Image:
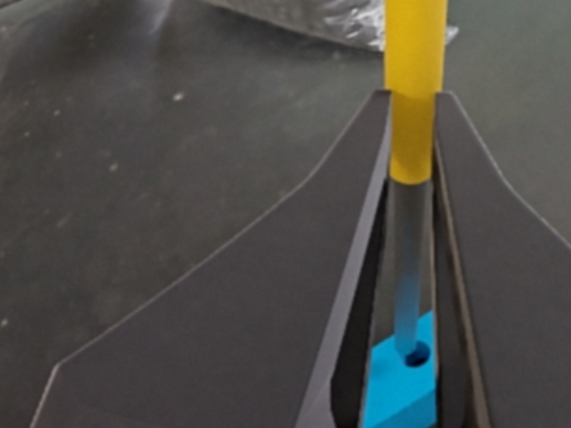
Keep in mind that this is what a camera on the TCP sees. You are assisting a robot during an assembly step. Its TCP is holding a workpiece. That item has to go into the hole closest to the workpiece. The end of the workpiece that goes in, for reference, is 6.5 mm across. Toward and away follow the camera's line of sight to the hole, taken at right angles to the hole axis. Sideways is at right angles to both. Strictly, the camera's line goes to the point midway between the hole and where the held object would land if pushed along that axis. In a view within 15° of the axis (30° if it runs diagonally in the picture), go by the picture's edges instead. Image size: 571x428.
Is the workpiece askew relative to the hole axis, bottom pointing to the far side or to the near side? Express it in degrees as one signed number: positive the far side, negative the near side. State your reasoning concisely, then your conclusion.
Bottom at x=405, y=346
50 mm back along its center line: x=407, y=272
If it were straight, that would be at x=359, y=271
The difference has a component of 19.5 px to the near side
At about 3.16 px/mm, that's 19.5 / 3.16 = 6.2 mm
Its back end leans asin(6.2 / 50) = 7° that way, so its bottom points to the far side
=> 7
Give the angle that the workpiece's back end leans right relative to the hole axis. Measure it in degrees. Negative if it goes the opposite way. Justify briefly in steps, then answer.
Bottom at x=405, y=346
50 mm back along its center line: x=407, y=272
If it were straight, that would be at x=359, y=271
The difference has a component of 40.9 px right
At about 3.95 px/mm, that's 40.9 / 3.95 = 10.4 mm
Its back end leans asin(10.4 / 50) = 12° that way, so its bottom points left
=> 12
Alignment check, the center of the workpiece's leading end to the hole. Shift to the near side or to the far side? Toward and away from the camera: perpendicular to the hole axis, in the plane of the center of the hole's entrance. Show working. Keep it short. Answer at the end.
Bottom at x=405, y=346, hole at x=414, y=353
Gap along the axis ≈ 11.7 mm
Pushed straight in, it lands at x=413, y=360
Its miss has a component of 5.2 px to the near side
Scale that way ≈ 2.59 px/mm
Offset = 5.2 / 2.59 = 2.0 mm
=> Far side
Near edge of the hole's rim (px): x=422, y=365
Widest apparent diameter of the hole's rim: 33 px
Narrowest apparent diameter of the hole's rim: 27 px
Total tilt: 14°
